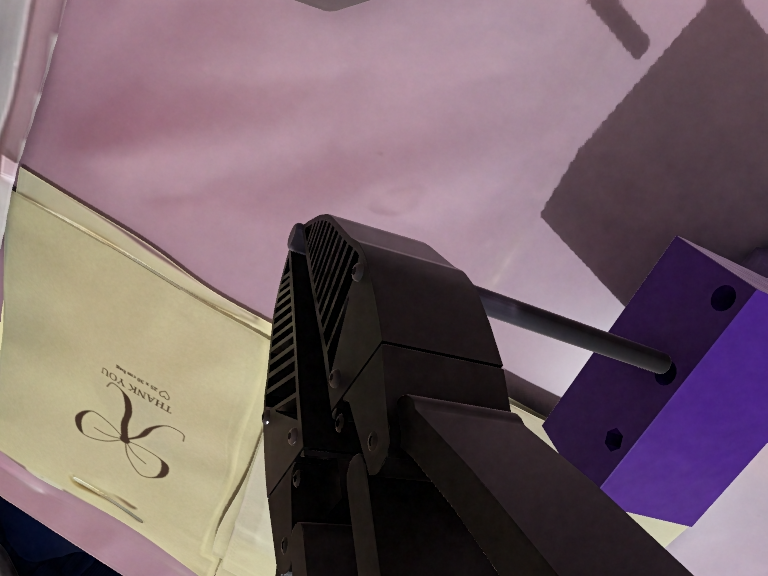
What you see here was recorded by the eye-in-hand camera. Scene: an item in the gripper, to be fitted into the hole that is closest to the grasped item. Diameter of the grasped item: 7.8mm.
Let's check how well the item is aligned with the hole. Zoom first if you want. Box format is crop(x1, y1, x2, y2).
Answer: crop(590, 320, 720, 450)
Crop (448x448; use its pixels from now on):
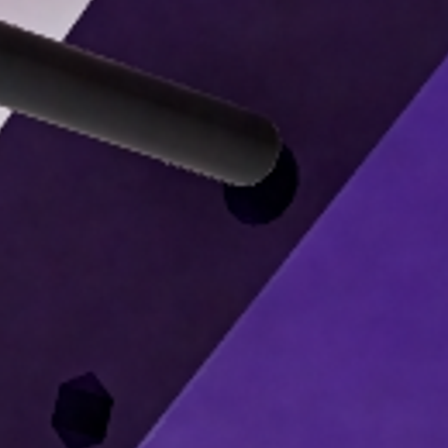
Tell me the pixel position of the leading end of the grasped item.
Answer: (252, 150)
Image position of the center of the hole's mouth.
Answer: (260, 181)
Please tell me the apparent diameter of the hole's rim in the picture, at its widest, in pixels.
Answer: 91 px
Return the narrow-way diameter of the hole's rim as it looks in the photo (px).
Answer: 73 px
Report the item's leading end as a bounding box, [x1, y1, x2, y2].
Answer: [221, 113, 285, 188]
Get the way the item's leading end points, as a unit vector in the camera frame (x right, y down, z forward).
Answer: [0.88, 0.29, 0.37]
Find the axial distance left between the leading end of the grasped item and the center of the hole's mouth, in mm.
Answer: 5.8 mm
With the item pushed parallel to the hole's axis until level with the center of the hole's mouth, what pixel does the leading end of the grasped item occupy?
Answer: (292, 165)
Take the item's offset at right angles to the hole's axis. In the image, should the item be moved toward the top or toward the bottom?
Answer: Bottom
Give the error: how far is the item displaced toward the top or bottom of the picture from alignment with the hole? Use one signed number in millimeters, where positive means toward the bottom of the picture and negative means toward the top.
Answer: -2.8 mm
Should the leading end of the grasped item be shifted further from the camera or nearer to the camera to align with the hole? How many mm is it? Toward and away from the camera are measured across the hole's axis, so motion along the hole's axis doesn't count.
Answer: Further, 3.2 mm
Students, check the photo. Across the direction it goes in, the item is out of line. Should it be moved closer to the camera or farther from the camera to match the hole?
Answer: Farther
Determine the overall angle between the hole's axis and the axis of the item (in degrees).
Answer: 1°
